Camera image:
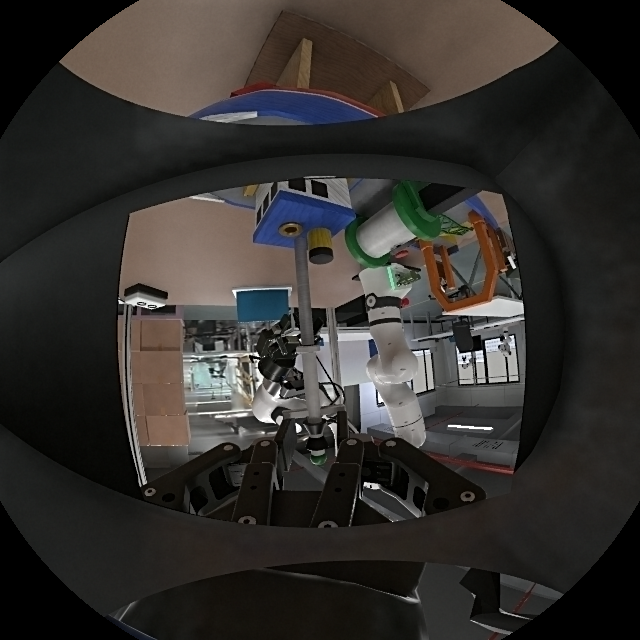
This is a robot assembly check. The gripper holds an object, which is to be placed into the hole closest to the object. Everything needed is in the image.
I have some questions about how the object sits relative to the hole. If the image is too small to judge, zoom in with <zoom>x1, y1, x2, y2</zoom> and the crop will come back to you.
<zoom>260, 190, 360, 290</zoom>
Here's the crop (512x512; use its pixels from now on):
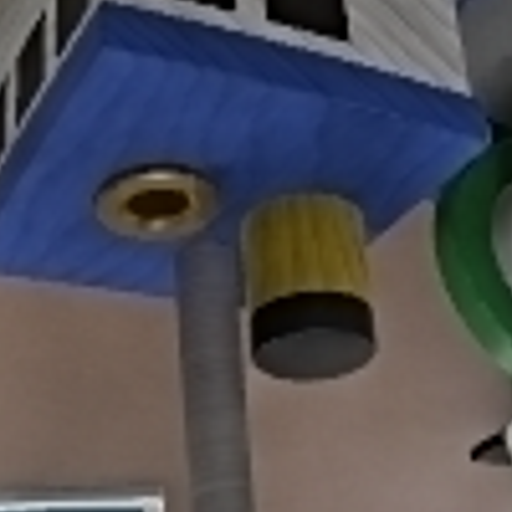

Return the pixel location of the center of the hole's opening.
[158, 209]

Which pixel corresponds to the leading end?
[203, 242]

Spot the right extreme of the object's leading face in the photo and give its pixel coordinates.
[231, 240]

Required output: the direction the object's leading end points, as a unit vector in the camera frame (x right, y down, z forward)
[-0.09, -0.99, 0.08]

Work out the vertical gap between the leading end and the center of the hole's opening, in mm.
5 mm

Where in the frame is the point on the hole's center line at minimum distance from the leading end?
[159, 244]

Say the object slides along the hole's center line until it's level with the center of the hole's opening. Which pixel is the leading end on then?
[200, 207]

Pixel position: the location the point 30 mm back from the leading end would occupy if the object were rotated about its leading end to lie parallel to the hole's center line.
[217, 454]

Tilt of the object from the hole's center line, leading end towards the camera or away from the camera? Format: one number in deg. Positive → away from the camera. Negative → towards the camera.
-6

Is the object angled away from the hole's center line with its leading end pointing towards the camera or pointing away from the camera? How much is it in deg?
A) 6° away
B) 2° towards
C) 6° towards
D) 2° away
C

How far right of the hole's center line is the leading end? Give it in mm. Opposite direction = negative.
6
